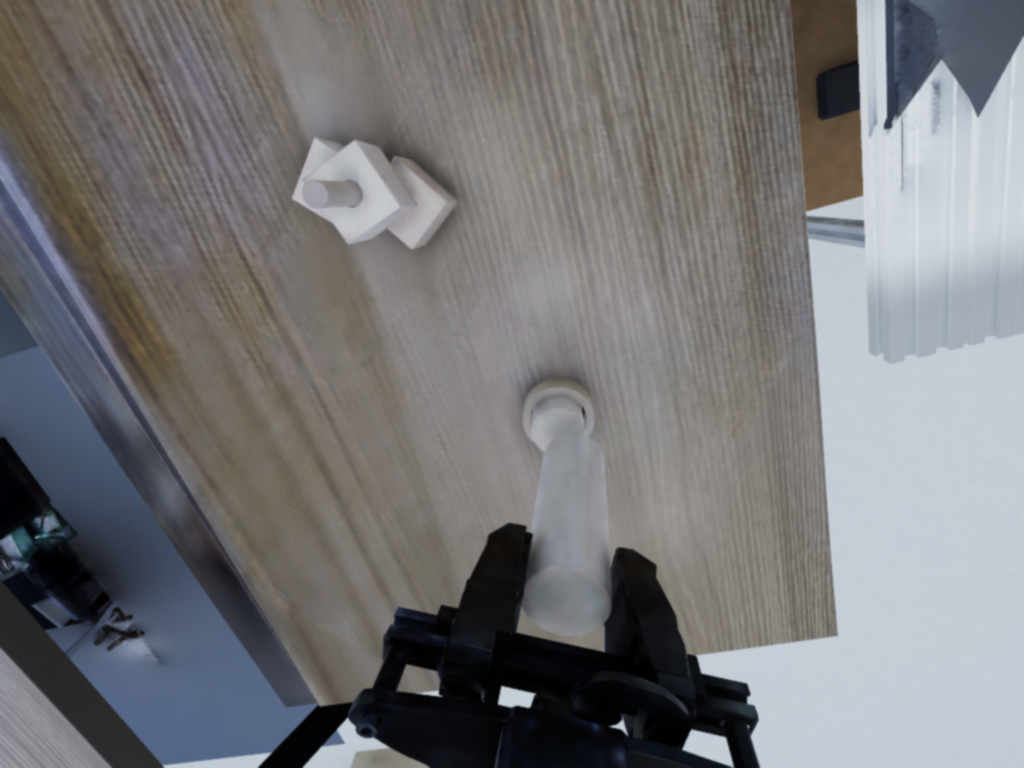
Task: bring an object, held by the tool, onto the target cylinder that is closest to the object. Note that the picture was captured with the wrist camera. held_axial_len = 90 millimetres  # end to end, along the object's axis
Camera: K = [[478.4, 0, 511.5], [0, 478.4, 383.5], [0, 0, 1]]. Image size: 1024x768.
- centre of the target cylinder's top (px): (557, 432)
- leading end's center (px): (573, 459)
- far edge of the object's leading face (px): (574, 485)
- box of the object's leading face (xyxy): [543, 432, 603, 485]
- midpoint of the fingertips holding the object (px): (568, 559)
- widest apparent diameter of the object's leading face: 61 px
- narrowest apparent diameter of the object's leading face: 52 px
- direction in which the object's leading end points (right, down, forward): [0.15, -0.37, 0.92]
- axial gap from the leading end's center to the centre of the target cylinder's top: 24.3 mm
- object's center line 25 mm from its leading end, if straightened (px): (576, 488)
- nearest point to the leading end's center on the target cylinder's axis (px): (558, 454)
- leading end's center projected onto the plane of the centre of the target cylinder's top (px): (571, 436)

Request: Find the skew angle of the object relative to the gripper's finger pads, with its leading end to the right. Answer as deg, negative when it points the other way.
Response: 1

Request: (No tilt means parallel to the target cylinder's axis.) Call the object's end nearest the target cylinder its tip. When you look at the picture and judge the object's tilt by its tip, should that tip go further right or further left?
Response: The tip should go further left.

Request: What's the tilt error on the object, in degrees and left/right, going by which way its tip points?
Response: 4° right

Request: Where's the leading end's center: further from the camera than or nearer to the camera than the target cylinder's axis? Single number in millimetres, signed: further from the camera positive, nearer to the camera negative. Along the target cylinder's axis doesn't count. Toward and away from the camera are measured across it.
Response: 2.9

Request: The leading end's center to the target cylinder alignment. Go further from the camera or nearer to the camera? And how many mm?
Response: 2.9 mm nearer
